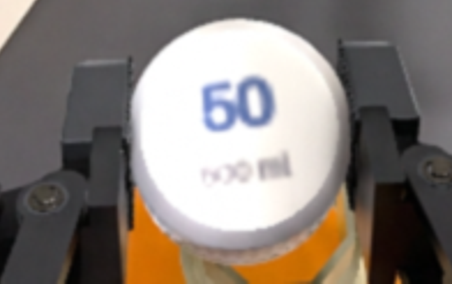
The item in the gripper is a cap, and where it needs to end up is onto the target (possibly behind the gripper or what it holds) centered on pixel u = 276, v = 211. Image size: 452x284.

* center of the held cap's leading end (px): (238, 154)
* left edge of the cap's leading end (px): (134, 157)
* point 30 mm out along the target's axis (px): (277, 153)
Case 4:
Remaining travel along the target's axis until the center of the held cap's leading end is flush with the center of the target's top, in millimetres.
Unclear when looking along the axis: about 5 to 25 mm. A look from the side would settle it.
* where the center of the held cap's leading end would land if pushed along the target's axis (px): (240, 176)
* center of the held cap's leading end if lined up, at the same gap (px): (276, 191)
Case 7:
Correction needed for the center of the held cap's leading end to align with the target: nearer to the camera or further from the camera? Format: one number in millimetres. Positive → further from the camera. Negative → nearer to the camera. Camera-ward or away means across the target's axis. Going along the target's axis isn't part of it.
-6
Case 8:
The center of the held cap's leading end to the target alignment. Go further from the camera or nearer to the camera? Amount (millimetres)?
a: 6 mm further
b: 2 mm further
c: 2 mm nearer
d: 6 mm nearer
d
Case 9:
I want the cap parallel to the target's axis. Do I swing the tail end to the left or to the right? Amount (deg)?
1 deg left
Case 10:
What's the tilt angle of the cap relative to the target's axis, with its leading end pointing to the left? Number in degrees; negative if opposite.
+1
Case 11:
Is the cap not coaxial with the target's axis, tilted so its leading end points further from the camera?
yes
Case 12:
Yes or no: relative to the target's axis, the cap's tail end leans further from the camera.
no
